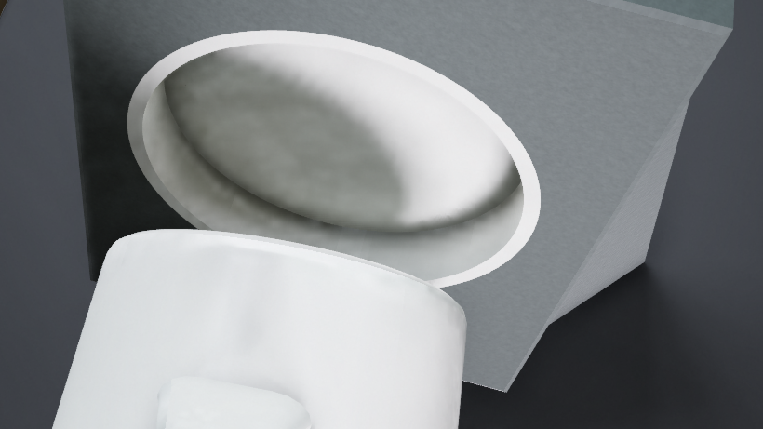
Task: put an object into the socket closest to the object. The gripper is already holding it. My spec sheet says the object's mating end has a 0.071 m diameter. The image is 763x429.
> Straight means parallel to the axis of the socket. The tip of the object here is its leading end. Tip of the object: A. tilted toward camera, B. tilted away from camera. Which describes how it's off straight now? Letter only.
A

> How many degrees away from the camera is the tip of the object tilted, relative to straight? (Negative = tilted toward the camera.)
-18°

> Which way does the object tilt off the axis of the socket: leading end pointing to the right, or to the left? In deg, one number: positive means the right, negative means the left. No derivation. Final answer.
-5

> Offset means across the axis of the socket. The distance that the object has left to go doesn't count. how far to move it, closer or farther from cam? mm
closer, 15.9 mm

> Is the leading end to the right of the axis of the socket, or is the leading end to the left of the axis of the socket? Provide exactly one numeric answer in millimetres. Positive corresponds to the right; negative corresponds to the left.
-1.9

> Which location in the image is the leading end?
(289, 280)

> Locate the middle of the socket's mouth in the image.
(329, 178)

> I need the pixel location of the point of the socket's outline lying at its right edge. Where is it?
(515, 232)

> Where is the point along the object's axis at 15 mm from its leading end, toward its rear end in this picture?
(273, 357)

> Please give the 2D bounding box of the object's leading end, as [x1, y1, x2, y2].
[113, 226, 465, 324]

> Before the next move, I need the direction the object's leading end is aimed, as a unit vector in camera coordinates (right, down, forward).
[0.18, -0.94, 0.29]

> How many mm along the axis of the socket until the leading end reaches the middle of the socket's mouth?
14.7 mm

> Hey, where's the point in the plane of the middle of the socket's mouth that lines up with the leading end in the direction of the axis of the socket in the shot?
(307, 218)
